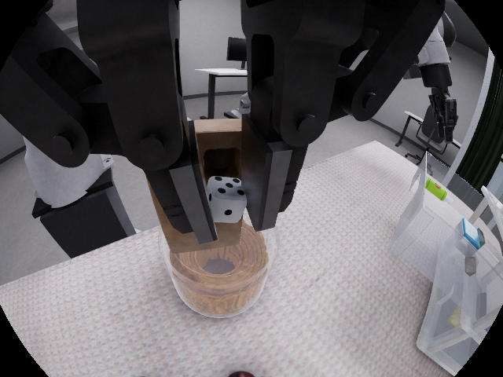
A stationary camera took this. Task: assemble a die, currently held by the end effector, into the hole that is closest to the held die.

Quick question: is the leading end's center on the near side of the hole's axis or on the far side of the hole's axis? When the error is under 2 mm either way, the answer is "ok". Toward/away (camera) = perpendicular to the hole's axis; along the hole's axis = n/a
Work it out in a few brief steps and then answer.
Leading end at (221, 188), hole at (222, 164)
Gap along the axis ≈ 4.5 mm
Pushed straight in, it lands at (219, 182)
Its miss has a component of 16.4 px to the far side
Scale that way ≈ 1.78 px/mm
Offset = 16.4 / 1.78 = 9.2 mm
So: Far side
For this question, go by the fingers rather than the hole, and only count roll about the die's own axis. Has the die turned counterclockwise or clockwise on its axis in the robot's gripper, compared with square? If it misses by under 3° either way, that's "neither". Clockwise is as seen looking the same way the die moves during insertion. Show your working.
Across its leading end, its midline runs from (205, 186) to (236, 189)
Square in the fingers, that would run from (205, 191) to (236, 185)
So it's rolled about 21° clockwise
So: Clockwise
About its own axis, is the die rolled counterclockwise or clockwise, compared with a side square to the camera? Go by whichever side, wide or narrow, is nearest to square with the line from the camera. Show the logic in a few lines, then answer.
Across its leading end, its midline runs from (205, 186) to (236, 189)
Square to the camera, that would run from (206, 192) to (236, 184)
So it's rolled about 27° clockwise
So: Clockwise
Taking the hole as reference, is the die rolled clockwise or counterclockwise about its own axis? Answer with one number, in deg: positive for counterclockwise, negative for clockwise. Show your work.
Across its leading end, its midline runs from (205, 186) to (236, 189)
Matched to the hole, that would run from (205, 190) to (236, 186)
So it's rolled about 14° clockwise
So: -14
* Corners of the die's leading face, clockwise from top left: (209, 173), (241, 177), (231, 201), (202, 199)
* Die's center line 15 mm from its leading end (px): (228, 212)
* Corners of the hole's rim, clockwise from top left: (203, 149), (241, 147), (238, 177), (204, 180)
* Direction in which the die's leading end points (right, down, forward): [-0.29, -0.62, 0.73]
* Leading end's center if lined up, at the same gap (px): (224, 170)
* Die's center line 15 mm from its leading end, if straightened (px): (228, 212)
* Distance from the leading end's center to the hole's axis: 9.8 mm
